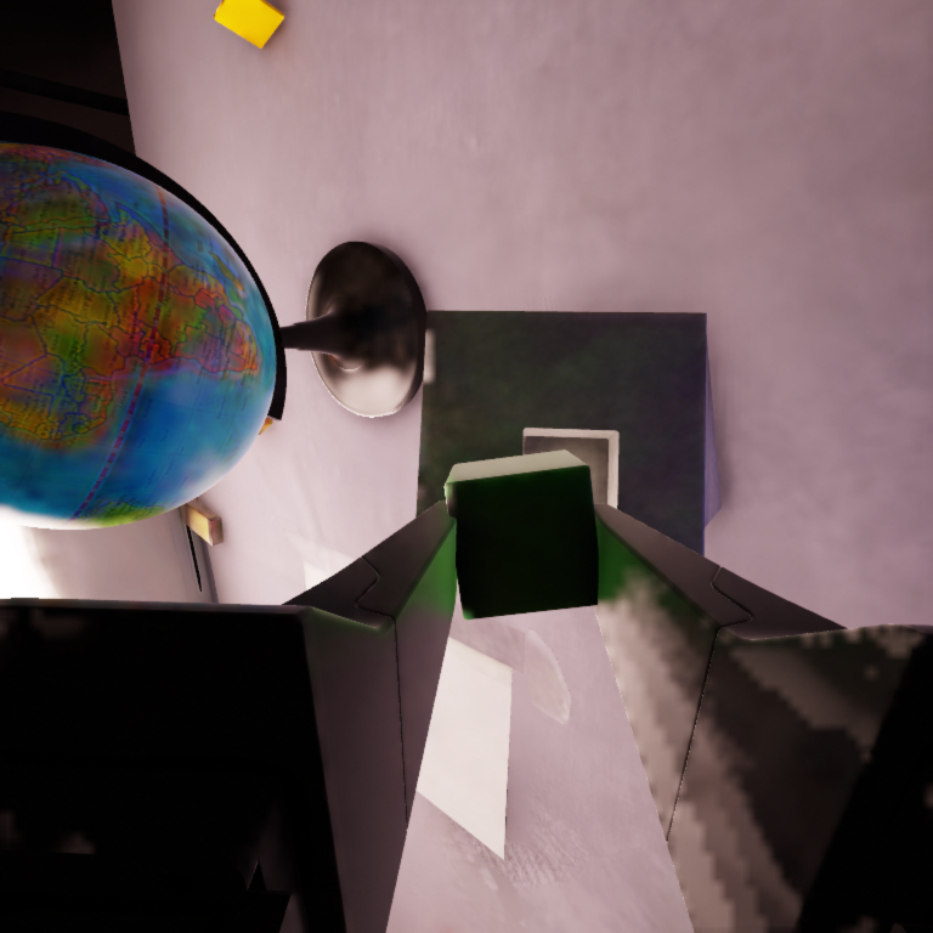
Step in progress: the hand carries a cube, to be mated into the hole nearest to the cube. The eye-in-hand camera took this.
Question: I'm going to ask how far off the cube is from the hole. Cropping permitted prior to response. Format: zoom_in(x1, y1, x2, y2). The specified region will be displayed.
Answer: zoom_in(350, 370, 640, 660)
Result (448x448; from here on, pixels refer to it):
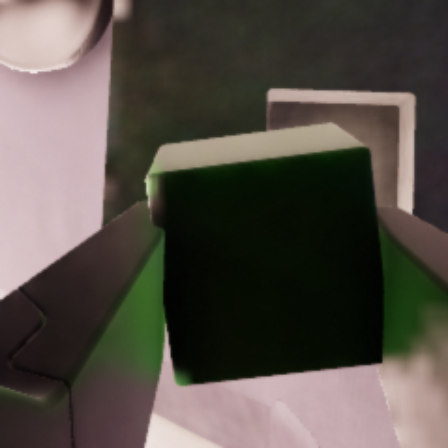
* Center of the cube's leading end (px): (257, 219)
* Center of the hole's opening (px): (338, 163)
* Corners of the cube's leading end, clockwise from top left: (158, 144), (335, 121), (354, 293), (182, 314)
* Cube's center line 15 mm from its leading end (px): (263, 245)
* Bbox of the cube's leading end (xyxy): [158, 121, 354, 314]
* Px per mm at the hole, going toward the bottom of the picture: 5.3
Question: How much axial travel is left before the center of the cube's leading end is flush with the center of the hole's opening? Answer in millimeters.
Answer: Can't tell exactly when looking along the axis: about 26 to 42 mm. A side view would help.
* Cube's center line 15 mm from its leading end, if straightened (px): (257, 220)
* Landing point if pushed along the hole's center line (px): (257, 219)
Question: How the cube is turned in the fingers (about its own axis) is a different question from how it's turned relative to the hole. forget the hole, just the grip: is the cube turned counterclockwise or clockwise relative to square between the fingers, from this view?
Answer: counterclockwise
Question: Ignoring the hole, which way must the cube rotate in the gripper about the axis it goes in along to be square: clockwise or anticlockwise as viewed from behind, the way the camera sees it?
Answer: clockwise
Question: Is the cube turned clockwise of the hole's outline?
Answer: No.
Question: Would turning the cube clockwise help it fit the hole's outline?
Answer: Yes.
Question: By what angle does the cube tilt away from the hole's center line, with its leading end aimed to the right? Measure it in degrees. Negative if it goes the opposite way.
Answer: -3
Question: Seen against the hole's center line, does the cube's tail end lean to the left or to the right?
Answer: Right
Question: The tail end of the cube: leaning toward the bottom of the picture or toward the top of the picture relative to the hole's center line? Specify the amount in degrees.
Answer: 13° down
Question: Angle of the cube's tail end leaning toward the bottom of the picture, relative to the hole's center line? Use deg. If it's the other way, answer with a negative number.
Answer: 13
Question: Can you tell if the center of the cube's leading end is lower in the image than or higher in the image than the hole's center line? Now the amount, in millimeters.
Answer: 10.4 mm lower
